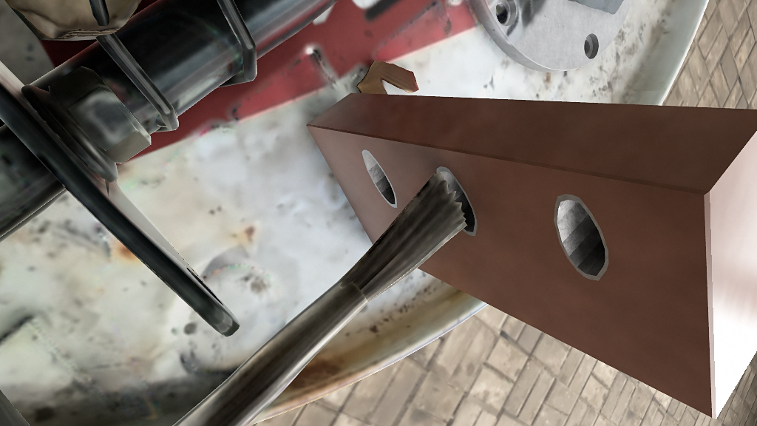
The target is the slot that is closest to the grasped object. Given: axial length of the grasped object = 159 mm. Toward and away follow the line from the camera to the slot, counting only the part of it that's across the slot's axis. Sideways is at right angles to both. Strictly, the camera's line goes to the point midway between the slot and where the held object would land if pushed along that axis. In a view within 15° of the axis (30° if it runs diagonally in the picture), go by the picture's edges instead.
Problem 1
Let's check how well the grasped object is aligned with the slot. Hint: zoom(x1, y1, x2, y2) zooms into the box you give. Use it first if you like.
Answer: zoom(180, 50, 490, 360)
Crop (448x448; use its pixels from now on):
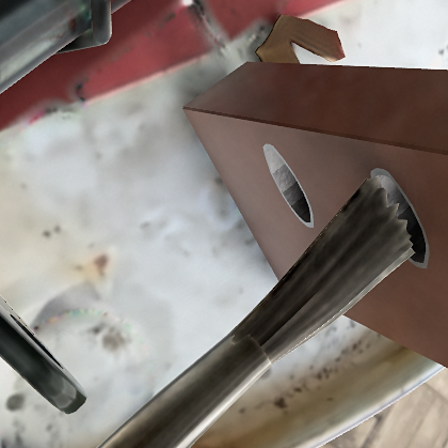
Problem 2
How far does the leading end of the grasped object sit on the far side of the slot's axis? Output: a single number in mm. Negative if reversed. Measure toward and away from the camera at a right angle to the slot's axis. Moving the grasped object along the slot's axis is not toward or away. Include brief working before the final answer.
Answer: Leading end at (394, 213), slot at (401, 220)
Gap along the axis ≈ 1.9 mm
Pushed straight in, it lands at (402, 206)
Its miss has a component of 11.3 px towards the camera
Scale that way ≈ 3.03 px/mm
Offset = 11.3 / 3.03 = 3.7 mm
=> -3.7
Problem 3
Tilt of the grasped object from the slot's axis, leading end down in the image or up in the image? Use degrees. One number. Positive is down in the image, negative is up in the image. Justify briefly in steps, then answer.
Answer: Leading end at (394, 213)
30 mm back along its center line: (254, 338)
If it were straight, that would be at (255, 340)
The difference has a component of 2.4 px up in the image
At about 7.08 px/mm, that's 2.4 / 7.08 = 0.3 mm
Its rear end leans asin(0.3 / 30) = 1° that way, so its leading end points down in the image
=> 1
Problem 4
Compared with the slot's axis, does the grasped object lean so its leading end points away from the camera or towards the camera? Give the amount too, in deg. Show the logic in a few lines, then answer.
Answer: If it were straight, the grasped object would be seen about 62° from end-on
It's seen about 61° from end-on
Its rear end leans 62 - 61 = 1° towards the camera, so its leading end points away from the camera
=> Away, 1 degree
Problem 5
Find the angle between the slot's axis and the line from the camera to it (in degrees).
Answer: 62 degrees
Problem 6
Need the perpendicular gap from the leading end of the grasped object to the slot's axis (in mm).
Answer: 4.0 mm
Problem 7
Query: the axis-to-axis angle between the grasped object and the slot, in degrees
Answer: 1 degree
